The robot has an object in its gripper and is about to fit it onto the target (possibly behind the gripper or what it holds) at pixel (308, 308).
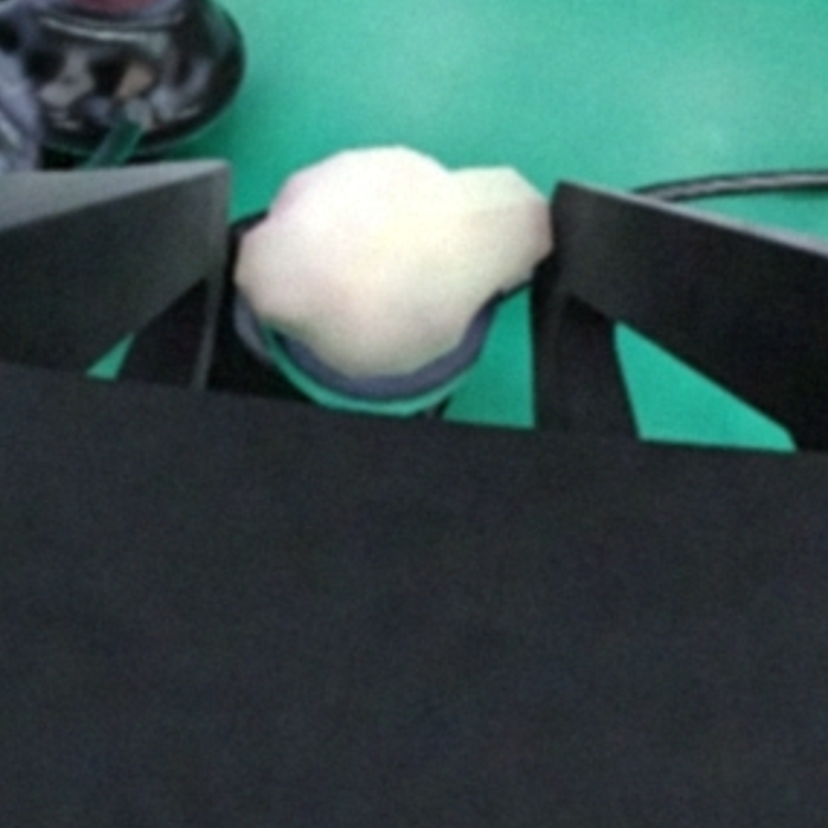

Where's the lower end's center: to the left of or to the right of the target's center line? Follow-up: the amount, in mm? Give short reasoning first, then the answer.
Lower end at (376, 304), target at (308, 308)
Gap along the axis ≈ 13.4 mm
Pushed straight on, it lands at (365, 348)
Its miss has a component of 62.6 px to the right
Scale that way ≈ 8.36 px/mm
Offset = 62.6 / 8.36 = 7.5 mm
Answer: 7.5 mm right
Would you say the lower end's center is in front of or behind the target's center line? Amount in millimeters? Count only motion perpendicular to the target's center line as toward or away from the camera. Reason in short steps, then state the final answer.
Lower end at (376, 304), target at (308, 308)
Gap along the axis ≈ 13.4 mm
Pushed straight on, it lands at (365, 348)
Its miss has a component of 31.4 px toward the viewer
Scale that way ≈ 7.75 px/mm
Offset = 31.4 / 7.75 = 4.1 mm
Answer: 4.1 mm in front
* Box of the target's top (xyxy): [231, 239, 384, 381]
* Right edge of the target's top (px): (385, 319)
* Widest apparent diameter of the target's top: 154 px
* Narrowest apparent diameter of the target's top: 141 px
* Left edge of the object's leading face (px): (261, 286)
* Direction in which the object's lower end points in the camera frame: [-0.11, 0.41, 0.90]
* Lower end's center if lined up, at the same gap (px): (312, 260)
